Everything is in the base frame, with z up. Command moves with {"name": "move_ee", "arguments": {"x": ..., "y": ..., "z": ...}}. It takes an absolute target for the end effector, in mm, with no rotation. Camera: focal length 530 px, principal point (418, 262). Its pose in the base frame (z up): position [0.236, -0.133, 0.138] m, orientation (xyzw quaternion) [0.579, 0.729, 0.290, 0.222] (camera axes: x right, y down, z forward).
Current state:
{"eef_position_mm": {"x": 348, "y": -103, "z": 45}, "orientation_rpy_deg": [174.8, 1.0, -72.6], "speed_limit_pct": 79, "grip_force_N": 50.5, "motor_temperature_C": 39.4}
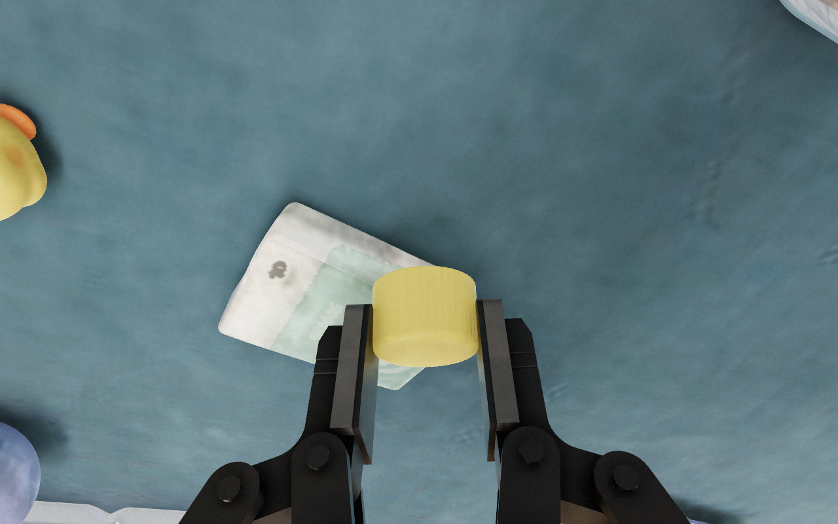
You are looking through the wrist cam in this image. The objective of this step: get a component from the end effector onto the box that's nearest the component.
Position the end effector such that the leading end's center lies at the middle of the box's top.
{"name": "move_ee", "arguments": {"x": 381, "y": -123, "z": 37}}
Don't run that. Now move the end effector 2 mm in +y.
{"name": "move_ee", "arguments": {"x": 348, "y": -101, "z": 45}}
